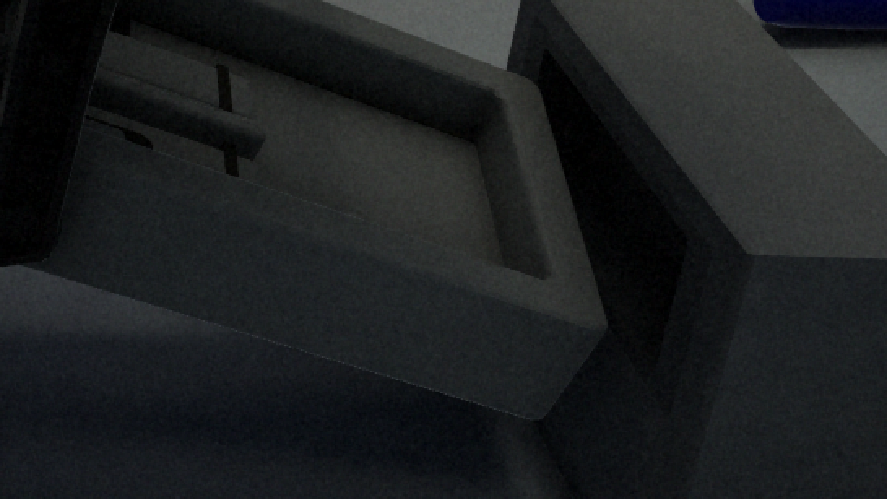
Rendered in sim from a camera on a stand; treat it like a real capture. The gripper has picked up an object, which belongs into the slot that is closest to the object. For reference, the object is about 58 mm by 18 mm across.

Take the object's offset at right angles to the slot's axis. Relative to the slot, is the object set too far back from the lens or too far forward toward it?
Too far back from the lens, 5.4 mm.
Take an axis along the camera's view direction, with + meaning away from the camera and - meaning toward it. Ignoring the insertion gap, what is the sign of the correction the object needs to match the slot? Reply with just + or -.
-
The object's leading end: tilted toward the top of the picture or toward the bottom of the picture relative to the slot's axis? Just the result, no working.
Down
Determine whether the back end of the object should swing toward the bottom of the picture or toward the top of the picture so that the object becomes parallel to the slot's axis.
Down
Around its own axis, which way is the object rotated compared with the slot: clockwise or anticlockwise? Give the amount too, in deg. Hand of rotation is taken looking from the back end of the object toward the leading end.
Clockwise, 10.9°
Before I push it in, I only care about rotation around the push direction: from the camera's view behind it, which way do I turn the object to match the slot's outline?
Counterclockwise
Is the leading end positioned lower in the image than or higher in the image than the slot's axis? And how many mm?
Lower, 6.6 mm
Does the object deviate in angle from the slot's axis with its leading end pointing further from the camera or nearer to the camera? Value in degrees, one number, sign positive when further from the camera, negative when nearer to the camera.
5.1
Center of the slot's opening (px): (595, 199)
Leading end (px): (543, 244)
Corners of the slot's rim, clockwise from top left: (545, 45), (688, 240), (653, 375), (519, 165)
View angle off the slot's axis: 67.5°
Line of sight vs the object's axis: 64.6°
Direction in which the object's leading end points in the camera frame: [0.86, 0.30, 0.41]
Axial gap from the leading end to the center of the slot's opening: 5.5 mm
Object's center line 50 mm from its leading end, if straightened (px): (195, 233)
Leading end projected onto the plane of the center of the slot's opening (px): (579, 245)
